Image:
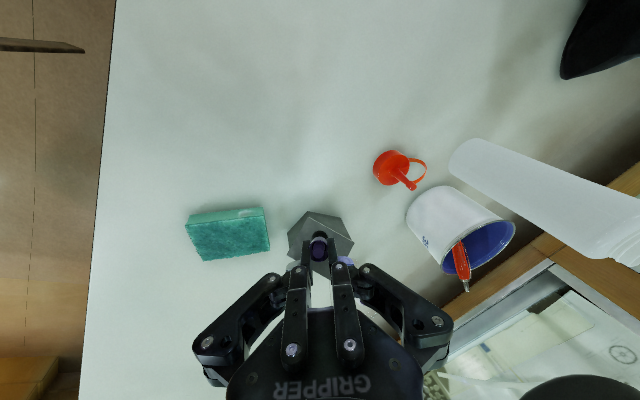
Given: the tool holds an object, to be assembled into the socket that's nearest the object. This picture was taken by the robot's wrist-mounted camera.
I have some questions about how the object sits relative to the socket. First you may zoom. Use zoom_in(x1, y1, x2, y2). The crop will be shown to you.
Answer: zoom_in(270, 200, 370, 300)
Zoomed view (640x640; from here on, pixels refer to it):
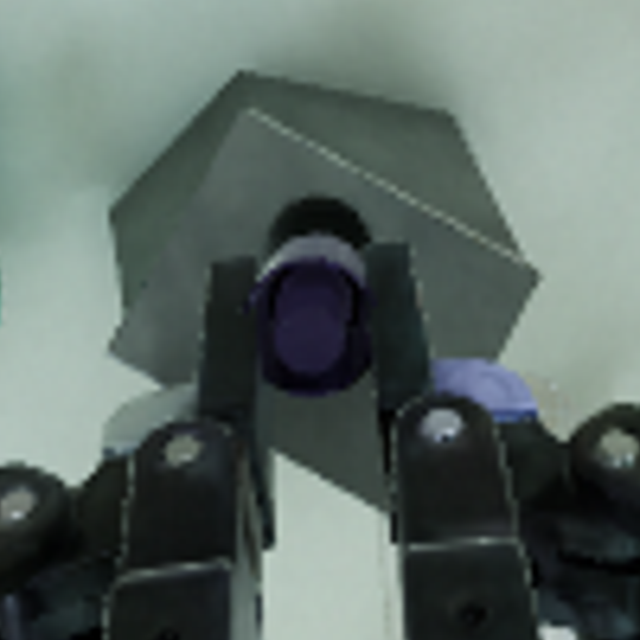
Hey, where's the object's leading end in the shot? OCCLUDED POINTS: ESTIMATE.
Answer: [317, 284]
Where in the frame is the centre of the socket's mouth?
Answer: [318, 248]
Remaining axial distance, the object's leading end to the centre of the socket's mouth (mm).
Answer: Unclear when looking along the axis: roughly 21 to 45 mm. A side view would help.
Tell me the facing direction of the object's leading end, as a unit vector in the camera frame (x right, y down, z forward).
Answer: [0.04, -0.03, 1.00]
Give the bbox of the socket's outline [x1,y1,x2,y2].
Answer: [265, 195, 371, 302]
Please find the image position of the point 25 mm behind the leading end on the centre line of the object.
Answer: [310, 333]
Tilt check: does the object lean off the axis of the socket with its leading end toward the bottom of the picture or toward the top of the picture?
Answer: up
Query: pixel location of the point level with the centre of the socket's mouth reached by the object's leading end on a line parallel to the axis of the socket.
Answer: [323, 260]
